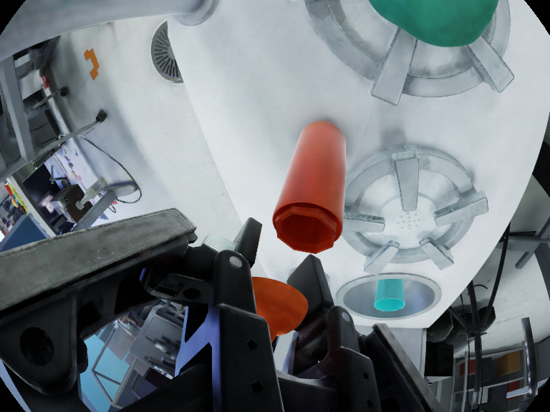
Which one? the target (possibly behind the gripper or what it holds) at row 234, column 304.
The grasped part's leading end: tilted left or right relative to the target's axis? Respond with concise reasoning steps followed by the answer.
Leading end at (265, 301)
10 mm back along its center line: (260, 322)
If it were straight, that would be at (257, 323)
The difference has a component of 2.4 px right
At about 2.54 px/mm, that's 2.4 / 2.54 = 0.9 mm
Its tail end leans asin(0.9 / 10) = 5° that way, so its leading end points left
=> Left
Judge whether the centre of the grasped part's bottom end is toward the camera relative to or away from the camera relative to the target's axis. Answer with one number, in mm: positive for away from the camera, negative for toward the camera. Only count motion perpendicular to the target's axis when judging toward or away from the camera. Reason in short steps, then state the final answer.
Leading end at (265, 301), target at (304, 234)
Gap along the axis ≈ 32.9 mm
Pushed straight on, it lands at (287, 242)
Its miss has a component of 12.4 px away from the camera
Scale that way ≈ 1.27 px/mm
Offset = 12.4 / 1.27 = 9.8 mm
=> 9.8
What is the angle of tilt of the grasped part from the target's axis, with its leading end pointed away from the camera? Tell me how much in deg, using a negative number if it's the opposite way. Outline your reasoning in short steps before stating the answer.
Leading end at (265, 301)
10 mm back along its center line: (260, 322)
If it were straight, that would be at (257, 323)
The difference has a component of 1.2 px toward the camera
At about 0.59 px/mm, that's 1.2 / 0.59 = 2.0 mm
Its tail end leans asin(2.0 / 10) = 12° that way, so its leading end points away from the camera
=> 12
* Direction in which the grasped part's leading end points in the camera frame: [0.18, -0.53, 0.83]
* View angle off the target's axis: 51 deg
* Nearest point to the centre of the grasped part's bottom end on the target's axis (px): (284, 299)
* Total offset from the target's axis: 11.8 mm
